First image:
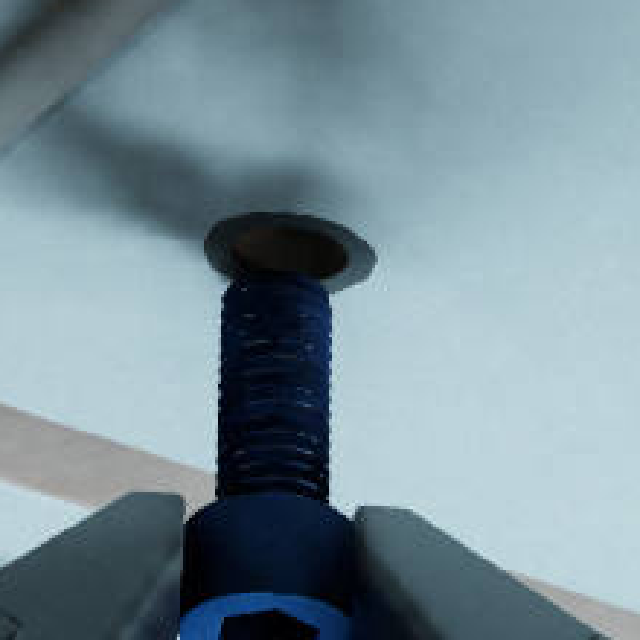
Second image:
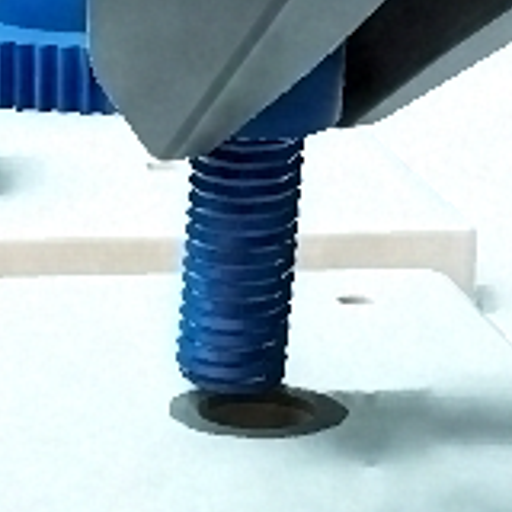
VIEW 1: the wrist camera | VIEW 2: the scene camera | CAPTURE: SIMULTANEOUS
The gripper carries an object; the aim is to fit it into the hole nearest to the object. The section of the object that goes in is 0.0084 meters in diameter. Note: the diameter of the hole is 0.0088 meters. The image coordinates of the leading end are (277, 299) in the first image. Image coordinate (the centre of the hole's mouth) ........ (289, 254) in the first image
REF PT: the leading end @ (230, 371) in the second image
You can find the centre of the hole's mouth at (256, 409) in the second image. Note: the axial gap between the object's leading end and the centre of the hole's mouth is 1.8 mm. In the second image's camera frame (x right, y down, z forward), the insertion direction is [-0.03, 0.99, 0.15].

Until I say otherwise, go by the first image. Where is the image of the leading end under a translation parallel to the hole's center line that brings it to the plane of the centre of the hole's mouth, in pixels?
(279, 278)

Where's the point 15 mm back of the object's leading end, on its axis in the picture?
(271, 474)

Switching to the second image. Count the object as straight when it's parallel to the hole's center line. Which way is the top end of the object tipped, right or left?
It's tipped right.

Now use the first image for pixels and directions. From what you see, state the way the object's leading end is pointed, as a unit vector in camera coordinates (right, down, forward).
[0.06, -0.84, 0.53]

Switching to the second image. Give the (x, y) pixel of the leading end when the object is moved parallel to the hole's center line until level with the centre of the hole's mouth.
(229, 395)

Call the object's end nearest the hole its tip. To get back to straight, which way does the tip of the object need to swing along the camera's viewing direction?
Toward the camera

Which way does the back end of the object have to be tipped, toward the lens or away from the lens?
Away from the lens

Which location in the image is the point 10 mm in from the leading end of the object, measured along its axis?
(238, 245)

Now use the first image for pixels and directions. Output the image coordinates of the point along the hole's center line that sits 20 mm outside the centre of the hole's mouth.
(266, 504)

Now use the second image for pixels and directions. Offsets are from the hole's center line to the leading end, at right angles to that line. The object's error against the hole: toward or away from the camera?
Away

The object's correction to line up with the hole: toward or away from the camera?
Toward

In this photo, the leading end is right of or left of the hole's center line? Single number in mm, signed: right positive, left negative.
-2.0

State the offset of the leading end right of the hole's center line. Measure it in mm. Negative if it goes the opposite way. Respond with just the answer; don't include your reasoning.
-2.0

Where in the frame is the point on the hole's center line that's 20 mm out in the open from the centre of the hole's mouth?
(264, 140)

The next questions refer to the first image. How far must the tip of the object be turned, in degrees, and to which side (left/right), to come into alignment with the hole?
3 degrees, right

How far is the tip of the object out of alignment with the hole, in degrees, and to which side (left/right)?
3 degrees, left
